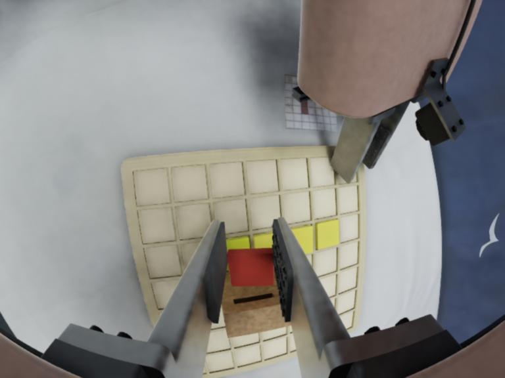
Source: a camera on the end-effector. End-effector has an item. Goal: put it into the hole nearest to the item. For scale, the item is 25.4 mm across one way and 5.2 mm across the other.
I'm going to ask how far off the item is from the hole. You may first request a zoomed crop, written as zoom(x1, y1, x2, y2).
zoom(190, 220, 300, 330)
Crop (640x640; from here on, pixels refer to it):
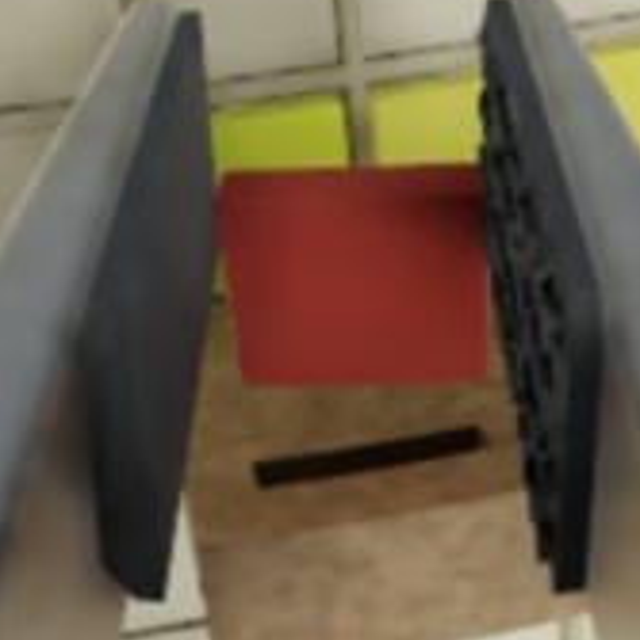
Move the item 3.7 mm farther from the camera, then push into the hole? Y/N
No. Swing the item's back end 19 deg farther from the camera, pivoting on its leading end. Turn it 14 deg counterclockwise, as seen from its back end. Then make that move, and push it straight in.
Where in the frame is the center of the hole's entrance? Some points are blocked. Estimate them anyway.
(372, 457)
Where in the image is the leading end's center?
(365, 370)
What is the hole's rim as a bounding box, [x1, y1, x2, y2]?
[250, 424, 493, 488]
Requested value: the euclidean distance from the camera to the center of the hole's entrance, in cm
15.3 cm
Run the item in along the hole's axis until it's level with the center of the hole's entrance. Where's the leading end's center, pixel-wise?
(375, 473)
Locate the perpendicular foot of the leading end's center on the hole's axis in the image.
(362, 355)
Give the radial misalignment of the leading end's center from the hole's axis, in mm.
3.7
